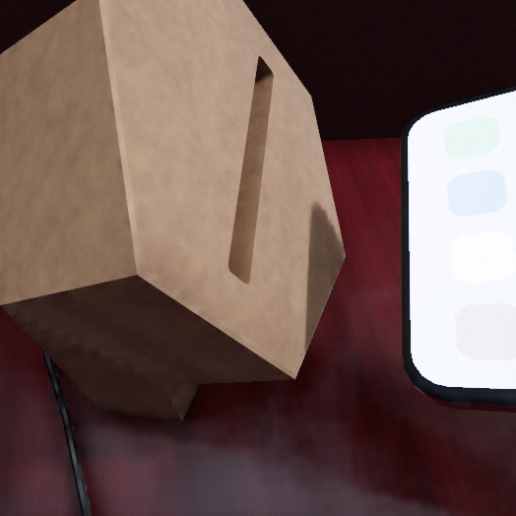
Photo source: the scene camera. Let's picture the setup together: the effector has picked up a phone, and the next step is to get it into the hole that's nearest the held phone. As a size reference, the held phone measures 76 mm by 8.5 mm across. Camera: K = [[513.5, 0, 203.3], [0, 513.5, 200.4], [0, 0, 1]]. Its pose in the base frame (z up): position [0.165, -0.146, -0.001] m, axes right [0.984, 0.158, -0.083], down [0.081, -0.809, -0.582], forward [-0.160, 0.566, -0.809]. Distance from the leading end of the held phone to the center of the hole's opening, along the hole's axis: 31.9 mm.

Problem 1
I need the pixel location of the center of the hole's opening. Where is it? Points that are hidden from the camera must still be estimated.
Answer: [254, 154]
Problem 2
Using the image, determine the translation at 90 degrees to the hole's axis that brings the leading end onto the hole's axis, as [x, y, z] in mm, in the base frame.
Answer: [-12.1, 22.7, 19.3]
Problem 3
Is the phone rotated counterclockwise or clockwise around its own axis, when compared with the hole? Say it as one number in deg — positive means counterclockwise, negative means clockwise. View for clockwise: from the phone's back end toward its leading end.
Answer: 2
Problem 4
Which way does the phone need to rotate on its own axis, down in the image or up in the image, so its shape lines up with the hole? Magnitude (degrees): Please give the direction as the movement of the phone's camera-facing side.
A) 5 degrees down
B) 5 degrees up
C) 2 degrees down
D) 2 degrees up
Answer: D
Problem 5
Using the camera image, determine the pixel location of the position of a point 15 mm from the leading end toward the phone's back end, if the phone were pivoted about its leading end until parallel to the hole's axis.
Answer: [470, 229]
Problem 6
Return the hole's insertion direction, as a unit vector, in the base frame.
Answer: [-0.85, 0.00, -0.53]
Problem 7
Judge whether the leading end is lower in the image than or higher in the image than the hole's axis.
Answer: Lower
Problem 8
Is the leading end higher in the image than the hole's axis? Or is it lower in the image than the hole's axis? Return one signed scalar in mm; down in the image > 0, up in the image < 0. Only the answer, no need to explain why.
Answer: 32.0
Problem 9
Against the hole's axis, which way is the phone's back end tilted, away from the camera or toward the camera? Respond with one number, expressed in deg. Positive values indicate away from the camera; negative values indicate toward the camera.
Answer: -1
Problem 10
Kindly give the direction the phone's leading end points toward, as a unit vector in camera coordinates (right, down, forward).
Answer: [-0.79, 0.17, 0.58]
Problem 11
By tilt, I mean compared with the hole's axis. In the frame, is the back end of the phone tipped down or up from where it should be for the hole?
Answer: down
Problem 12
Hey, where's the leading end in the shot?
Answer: [404, 242]
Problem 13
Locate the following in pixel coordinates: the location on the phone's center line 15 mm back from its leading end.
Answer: [471, 233]
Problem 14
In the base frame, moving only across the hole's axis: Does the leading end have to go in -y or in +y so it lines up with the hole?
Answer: +y
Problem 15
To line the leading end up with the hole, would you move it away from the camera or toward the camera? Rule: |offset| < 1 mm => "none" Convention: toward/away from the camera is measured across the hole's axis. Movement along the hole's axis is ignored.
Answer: Toward
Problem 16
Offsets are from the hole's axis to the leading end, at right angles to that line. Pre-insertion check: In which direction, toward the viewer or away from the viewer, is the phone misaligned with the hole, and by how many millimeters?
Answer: Away from the viewer, 3.0 mm
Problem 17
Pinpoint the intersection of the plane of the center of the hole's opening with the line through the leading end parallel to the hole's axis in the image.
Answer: [289, 264]
